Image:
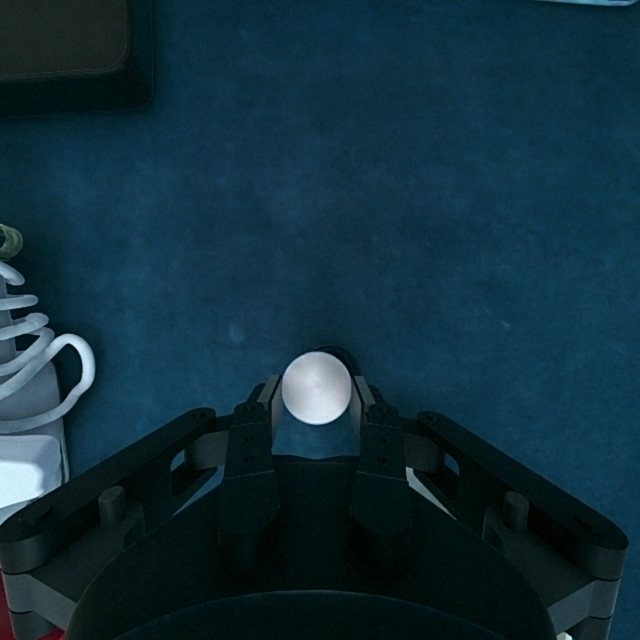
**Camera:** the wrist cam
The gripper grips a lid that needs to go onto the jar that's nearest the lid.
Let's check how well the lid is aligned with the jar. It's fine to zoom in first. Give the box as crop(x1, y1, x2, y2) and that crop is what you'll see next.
crop(240, 300, 400, 460)
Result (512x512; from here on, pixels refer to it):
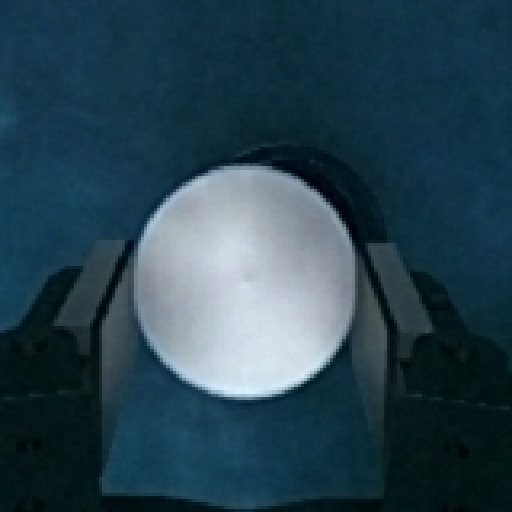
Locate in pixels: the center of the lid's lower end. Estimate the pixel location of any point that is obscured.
(246, 271)
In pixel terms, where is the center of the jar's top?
(289, 253)
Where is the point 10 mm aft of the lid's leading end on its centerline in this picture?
(245, 279)
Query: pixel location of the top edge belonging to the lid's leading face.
(246, 164)
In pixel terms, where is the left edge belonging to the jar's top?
(195, 252)
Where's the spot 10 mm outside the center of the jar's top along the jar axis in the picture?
(291, 260)
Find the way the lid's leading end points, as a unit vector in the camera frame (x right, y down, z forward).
[-0.01, 0.09, 1.00]
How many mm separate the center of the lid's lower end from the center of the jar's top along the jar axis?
Unclear when looking along the axis: roughly 1 to 19 mm. A side view would help.
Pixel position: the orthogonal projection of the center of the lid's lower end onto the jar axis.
(290, 255)
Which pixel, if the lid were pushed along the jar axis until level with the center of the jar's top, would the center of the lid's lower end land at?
(246, 268)
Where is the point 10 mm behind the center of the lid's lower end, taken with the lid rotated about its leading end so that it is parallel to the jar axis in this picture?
(245, 280)
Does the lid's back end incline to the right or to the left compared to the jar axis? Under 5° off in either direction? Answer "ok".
ok
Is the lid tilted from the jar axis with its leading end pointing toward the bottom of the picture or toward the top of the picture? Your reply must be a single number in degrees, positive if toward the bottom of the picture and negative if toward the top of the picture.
1
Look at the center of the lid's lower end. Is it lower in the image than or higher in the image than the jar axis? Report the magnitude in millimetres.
lower, 3.0 mm
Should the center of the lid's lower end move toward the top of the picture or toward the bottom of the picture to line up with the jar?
up
